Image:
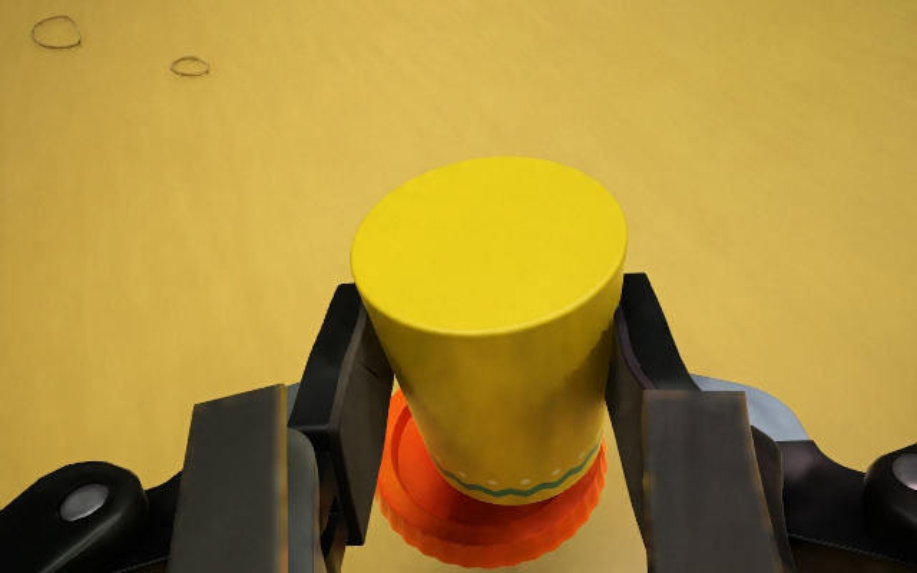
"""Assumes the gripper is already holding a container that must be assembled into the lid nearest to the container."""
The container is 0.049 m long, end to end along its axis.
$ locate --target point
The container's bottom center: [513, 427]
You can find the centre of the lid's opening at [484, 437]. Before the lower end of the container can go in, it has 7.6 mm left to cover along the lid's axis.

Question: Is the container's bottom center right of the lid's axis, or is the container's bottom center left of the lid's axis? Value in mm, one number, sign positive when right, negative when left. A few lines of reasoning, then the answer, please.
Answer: Bottom at [513, 427], lid at [484, 437]
Gap along the axis ≈ 7.6 mm
Pushed straight in, it lands at [515, 449]
Its miss has a component of 29.2 px right
Scale that way ≈ 4.89 px/mm
Offset = 29.2 / 4.89 = 6.0 mm
Answer: +6.0

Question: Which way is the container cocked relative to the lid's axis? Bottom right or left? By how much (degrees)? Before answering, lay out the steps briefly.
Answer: Bottom at [513, 427]
30 mm back along its center line: [498, 320]
If it were straight, that would be at [503, 321]
The difference has a component of 4.8 px left
At about 5.96 px/mm, that's 4.8 / 5.96 = 0.8 mm
Its upper end leans asin(0.8 / 30) = 2° that way, so its bottom points right
Answer: 2° right

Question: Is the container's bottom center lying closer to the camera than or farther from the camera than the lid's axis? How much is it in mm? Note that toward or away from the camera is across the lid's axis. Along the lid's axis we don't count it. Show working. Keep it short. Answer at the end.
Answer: Bottom at [513, 427], lid at [484, 437]
Gap along the axis ≈ 7.6 mm
Pushed straight in, it lands at [515, 449]
Its miss has a component of 15.2 px closer to the camera
Scale that way ≈ 4.12 px/mm
Offset = 15.2 / 4.12 = 3.7 mm
Answer: 3.7 mm closer
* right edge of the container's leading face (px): [601, 415]
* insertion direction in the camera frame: [0.11, 0.72, 0.68]
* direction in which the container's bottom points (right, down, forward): [0.14, 0.73, 0.67]
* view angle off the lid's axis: 35°
